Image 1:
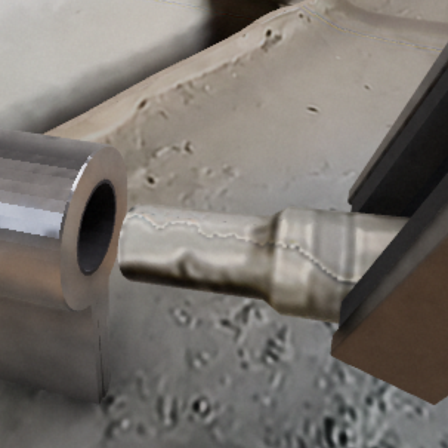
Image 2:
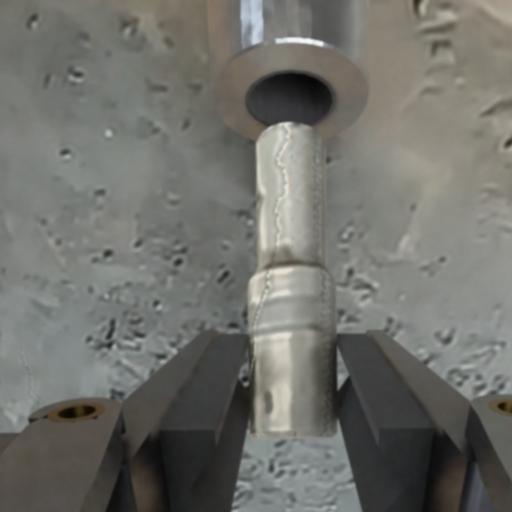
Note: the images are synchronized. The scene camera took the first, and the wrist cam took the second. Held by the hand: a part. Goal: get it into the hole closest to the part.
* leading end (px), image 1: (133, 241)
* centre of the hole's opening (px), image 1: (98, 226)
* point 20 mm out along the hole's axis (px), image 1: (179, 241)
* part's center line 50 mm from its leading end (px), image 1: (352, 267)
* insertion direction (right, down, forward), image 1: [-0.97, -0.12, 0.22]
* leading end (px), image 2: (290, 145)
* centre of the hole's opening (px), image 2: (290, 102)
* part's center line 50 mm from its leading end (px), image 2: (293, 340)
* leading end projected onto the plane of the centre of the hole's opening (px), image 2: (289, 108)
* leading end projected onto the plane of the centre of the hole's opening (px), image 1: (98, 234)
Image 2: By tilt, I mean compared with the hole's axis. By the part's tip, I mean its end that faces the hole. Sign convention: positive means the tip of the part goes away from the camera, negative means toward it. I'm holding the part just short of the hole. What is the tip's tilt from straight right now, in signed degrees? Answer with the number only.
6
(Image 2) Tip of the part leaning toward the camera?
No
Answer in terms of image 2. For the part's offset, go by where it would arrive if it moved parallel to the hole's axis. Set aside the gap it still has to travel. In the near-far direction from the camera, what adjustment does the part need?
Move it nearer the camera.
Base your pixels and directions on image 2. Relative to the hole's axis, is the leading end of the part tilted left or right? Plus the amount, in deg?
right, 1°
